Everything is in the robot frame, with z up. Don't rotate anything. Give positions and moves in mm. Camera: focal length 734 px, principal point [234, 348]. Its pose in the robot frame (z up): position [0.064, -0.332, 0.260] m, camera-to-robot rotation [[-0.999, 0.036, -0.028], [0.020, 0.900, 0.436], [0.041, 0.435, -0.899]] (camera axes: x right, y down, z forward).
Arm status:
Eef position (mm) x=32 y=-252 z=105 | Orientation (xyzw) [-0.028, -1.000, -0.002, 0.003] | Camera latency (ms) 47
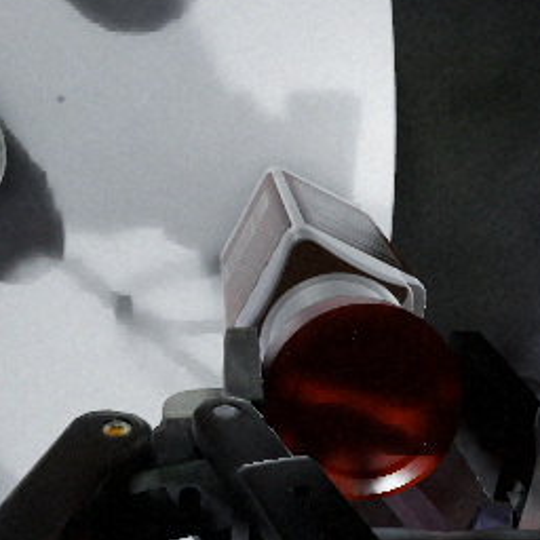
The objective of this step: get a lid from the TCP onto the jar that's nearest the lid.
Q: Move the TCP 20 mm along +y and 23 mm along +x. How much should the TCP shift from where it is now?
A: x=23 y=20 z=0
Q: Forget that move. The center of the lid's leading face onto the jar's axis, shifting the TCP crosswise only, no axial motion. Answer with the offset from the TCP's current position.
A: x=1 y=-2 z=0
